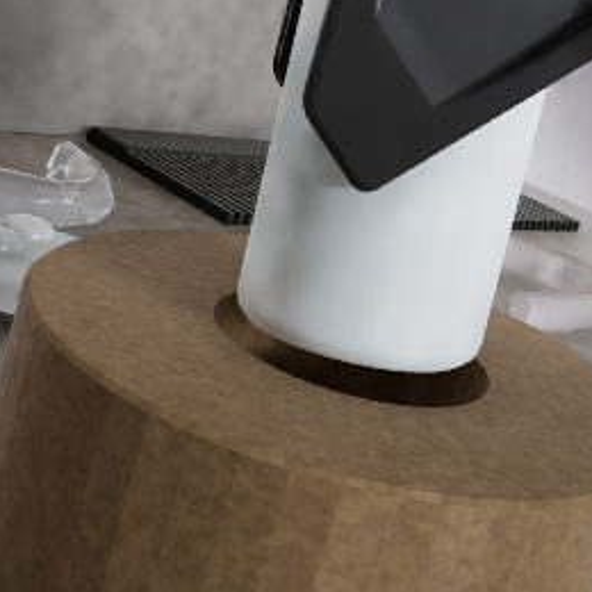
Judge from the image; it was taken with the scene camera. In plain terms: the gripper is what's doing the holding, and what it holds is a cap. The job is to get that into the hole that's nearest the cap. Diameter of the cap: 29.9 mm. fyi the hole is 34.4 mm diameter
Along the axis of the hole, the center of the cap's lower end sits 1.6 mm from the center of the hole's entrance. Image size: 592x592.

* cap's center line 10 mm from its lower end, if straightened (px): (379, 256)
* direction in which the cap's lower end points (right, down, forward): [-0.25, 0.96, 0.14]
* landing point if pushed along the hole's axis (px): (352, 345)
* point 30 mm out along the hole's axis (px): (424, 109)
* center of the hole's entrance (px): (353, 343)

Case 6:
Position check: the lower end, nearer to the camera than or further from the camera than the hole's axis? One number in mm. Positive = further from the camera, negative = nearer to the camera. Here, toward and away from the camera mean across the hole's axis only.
-1

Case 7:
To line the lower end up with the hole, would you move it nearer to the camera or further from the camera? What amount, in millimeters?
1 mm further

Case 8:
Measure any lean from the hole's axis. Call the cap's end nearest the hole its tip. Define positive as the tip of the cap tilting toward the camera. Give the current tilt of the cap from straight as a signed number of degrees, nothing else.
3.3

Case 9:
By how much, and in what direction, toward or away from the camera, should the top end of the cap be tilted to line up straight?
3.3° toward the camera
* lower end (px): (356, 333)
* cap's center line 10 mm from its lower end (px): (375, 254)

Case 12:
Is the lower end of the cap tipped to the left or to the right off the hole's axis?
right

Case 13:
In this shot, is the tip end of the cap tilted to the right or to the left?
It's tilted to the right.
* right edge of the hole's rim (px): (490, 383)
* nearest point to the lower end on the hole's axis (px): (357, 331)
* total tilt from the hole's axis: 4.5 degrees
